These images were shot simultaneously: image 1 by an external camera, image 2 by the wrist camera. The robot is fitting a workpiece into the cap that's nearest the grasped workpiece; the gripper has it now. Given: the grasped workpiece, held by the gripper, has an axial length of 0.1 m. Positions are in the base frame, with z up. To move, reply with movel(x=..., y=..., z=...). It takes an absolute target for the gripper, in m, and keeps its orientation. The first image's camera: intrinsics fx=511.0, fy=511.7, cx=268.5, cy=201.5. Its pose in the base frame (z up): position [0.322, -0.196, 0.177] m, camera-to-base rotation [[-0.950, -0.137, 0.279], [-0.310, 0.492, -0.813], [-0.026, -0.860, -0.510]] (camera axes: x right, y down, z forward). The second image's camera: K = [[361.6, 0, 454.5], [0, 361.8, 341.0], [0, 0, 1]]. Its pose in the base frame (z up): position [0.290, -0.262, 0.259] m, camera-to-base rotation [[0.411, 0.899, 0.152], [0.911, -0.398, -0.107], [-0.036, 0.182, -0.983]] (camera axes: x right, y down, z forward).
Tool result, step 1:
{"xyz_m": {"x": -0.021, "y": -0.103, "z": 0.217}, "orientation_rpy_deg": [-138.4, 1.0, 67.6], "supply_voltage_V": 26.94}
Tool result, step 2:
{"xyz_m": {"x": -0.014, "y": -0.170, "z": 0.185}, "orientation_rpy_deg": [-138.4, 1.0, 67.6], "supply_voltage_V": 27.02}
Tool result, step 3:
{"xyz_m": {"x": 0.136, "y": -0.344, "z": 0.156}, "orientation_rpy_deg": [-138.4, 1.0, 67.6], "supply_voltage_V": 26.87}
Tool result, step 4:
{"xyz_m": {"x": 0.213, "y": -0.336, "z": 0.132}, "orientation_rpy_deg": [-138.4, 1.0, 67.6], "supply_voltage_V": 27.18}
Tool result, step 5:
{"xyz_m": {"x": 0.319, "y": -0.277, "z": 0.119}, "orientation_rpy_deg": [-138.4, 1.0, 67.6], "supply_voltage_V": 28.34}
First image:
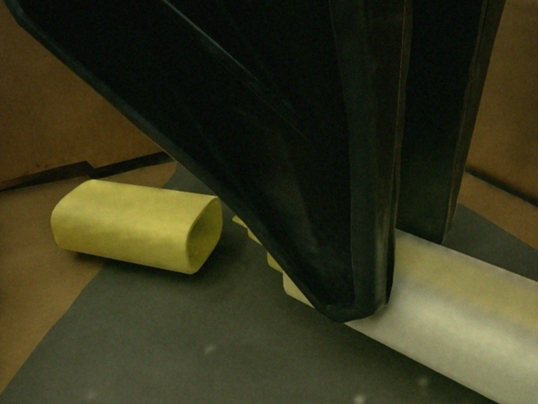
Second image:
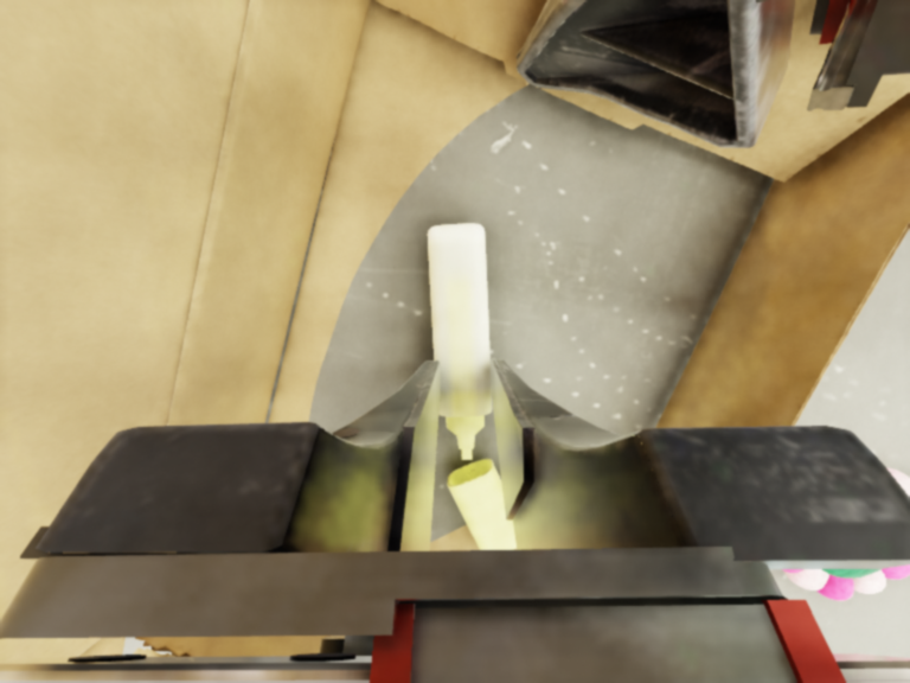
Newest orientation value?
[-138.4, 1.0, 67.6]
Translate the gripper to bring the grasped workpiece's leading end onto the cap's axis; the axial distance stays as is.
movel(x=0.319, y=-0.281, z=0.109)
